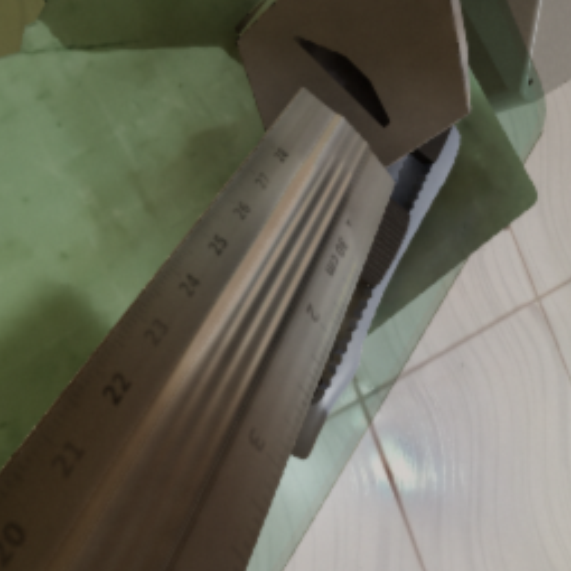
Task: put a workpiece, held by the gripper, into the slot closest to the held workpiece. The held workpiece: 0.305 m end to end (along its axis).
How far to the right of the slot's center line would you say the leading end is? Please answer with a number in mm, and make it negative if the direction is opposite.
4.7
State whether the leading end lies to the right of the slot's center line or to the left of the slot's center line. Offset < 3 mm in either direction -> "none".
Right
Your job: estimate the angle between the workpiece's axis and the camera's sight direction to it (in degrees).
32°
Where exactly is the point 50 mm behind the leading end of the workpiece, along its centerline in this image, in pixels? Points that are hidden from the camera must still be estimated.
(275, 270)
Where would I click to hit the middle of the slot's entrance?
(348, 76)
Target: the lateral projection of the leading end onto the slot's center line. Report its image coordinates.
(332, 125)
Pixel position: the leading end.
(351, 133)
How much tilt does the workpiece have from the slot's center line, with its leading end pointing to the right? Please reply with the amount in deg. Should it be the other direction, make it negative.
7
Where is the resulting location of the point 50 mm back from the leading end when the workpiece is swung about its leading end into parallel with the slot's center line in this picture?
(312, 281)
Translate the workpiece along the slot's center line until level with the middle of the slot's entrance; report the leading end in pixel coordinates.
(365, 83)
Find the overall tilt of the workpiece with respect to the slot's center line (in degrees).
7°
